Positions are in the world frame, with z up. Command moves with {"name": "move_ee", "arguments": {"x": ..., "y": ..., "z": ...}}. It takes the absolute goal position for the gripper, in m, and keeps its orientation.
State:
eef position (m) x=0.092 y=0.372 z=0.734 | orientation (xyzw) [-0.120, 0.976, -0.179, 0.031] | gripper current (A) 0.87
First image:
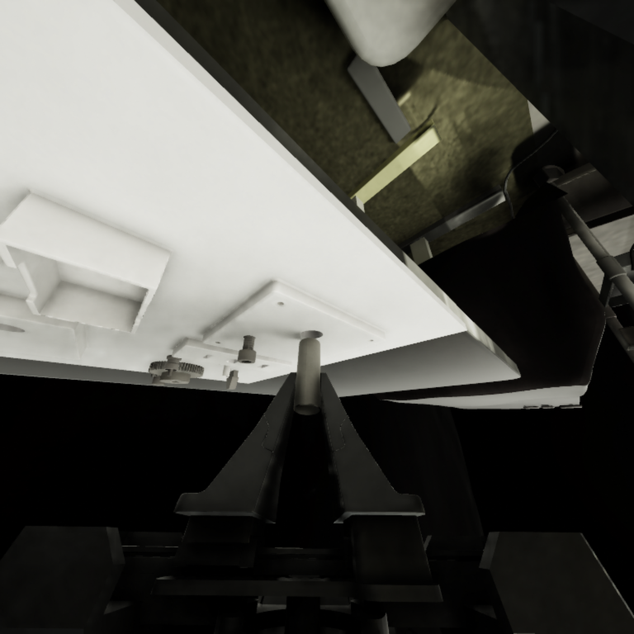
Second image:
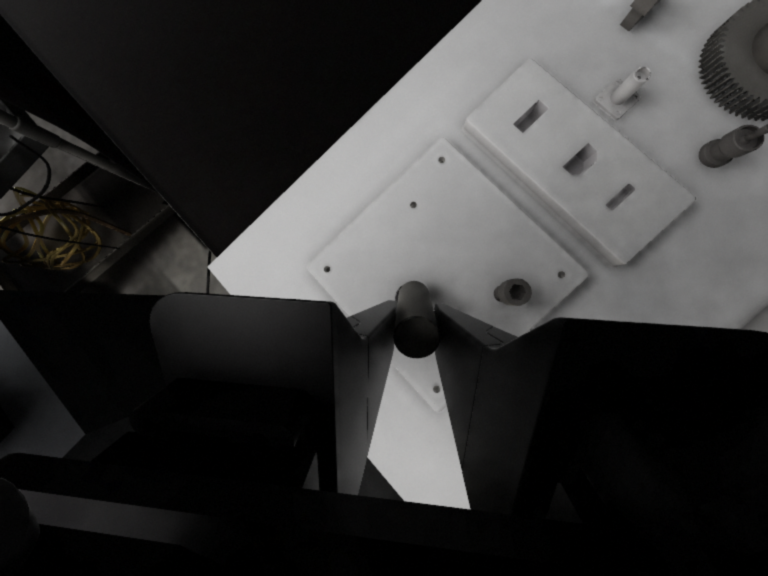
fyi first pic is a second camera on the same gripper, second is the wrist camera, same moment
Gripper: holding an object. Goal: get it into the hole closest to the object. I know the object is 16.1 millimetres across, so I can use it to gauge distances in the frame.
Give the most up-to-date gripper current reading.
0.87 A
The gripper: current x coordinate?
0.092
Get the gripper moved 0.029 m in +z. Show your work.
Now at x=0.092 y=0.372 z=0.734
Move by x=0.000 y=0.000 z=0.029
x: 0.092 + 0.000 = 0.092
y: 0.372 + 0.000 = 0.372
z: 0.734 + 0.029 = 0.763
=> {"name": "move_ee", "arguments": {"x": 0.092, "y": 0.372, "z": 0.763}}
